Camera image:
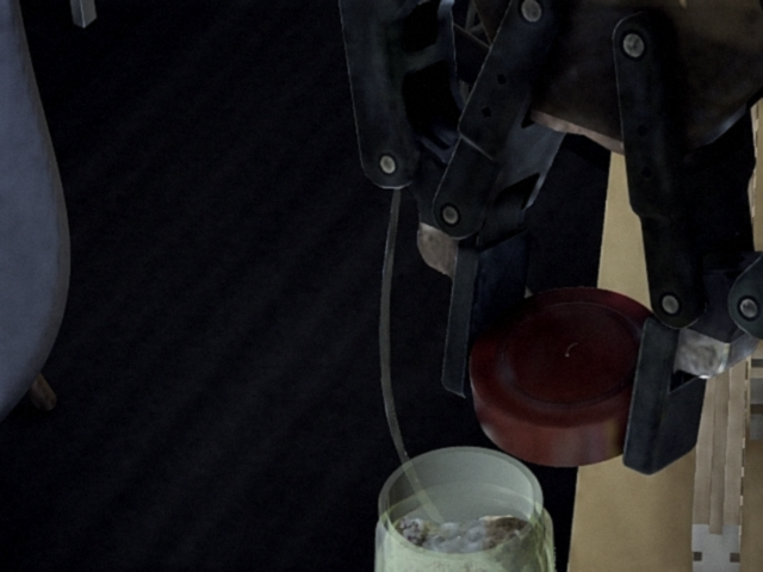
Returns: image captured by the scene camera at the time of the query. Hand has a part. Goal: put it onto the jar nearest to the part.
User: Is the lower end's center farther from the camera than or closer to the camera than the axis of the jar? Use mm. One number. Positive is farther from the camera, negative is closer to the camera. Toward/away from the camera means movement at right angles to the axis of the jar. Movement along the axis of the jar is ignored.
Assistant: -2.6
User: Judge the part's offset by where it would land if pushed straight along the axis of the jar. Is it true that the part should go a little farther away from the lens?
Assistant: Yes
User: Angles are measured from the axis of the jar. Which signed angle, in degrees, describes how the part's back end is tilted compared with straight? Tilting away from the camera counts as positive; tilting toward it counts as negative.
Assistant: -4°
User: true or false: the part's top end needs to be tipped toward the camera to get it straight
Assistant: false
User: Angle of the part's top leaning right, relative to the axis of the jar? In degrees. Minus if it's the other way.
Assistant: -3
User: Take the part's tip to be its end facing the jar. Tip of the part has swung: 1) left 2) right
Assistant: 2
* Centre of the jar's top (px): (460, 501)
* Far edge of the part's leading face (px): (568, 324)
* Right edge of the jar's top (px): (543, 498)
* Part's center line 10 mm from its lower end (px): (570, 362)
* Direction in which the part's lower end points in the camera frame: [0.12, 0.72, 0.68]
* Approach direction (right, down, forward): [0.06, 0.77, 0.63]
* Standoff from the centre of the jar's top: 34.0 mm
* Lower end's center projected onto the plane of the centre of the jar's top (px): (577, 504)
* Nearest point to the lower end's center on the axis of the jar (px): (453, 392)
